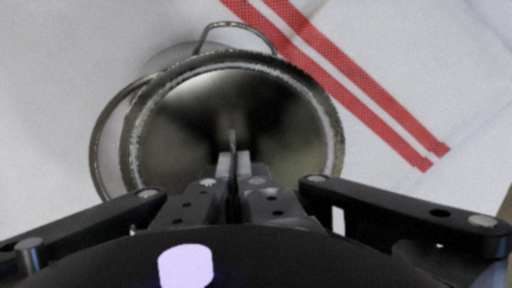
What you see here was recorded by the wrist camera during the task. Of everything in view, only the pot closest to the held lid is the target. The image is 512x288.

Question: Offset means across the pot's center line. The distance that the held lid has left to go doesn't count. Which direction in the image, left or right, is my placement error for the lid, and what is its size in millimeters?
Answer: Right, 16.4 mm

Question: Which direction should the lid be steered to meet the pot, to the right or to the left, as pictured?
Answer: It should be steered to the left.

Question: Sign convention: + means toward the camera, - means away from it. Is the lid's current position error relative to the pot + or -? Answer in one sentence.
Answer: The error is +.

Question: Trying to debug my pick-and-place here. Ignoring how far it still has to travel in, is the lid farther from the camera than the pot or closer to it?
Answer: Closer

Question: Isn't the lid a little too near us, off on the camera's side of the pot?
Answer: Yes
